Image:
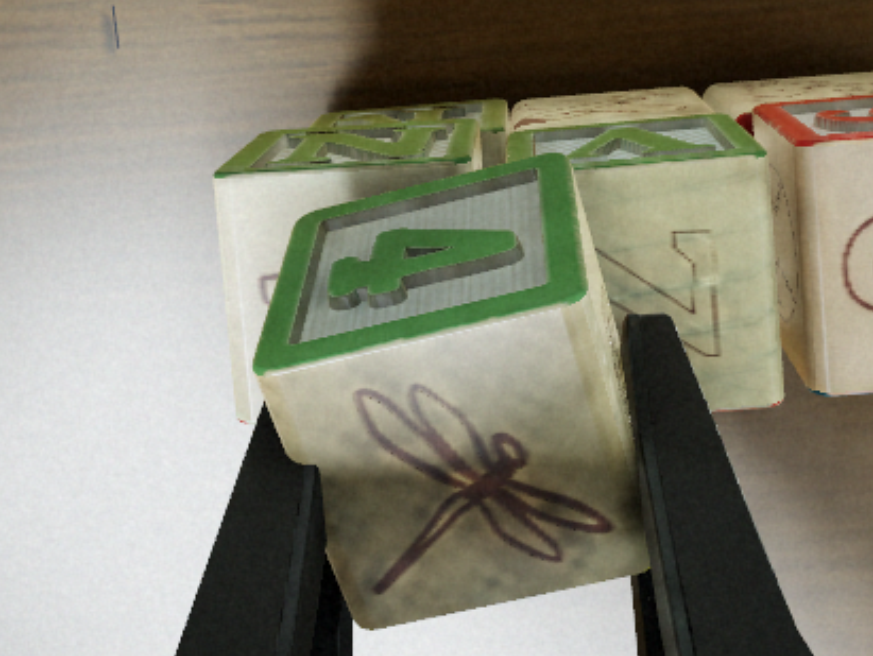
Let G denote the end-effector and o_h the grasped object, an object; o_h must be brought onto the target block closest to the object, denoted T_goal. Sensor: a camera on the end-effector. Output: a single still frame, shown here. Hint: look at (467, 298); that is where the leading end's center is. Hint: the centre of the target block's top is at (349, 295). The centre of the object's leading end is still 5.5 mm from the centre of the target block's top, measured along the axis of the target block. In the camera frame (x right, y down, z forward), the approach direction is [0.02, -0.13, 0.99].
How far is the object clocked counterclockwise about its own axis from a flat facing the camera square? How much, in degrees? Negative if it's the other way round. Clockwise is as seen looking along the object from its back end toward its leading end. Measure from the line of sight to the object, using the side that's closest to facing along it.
17

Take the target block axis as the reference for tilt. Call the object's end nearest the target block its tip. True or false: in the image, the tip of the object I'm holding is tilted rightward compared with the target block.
False

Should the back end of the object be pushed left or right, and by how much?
Left, 5°

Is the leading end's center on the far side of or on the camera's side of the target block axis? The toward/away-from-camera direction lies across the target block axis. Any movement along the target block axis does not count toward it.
Camera's side

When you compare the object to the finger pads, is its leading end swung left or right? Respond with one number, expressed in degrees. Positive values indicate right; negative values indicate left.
1

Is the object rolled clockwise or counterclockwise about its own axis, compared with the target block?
Counterclockwise

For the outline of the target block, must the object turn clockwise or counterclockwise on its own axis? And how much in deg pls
11 degrees clockwise

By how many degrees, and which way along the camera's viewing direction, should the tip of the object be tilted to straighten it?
13° away from the camera

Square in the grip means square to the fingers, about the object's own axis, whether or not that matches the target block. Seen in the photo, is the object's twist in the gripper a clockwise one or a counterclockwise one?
It's a counterclockwise twist.

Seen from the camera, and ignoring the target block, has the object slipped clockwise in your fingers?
No
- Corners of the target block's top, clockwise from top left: (211, 173), (466, 157), (485, 415), (236, 429)
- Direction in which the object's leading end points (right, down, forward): [0.00, -0.37, 0.93]
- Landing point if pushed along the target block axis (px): (469, 284)
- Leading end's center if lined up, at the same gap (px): (343, 310)
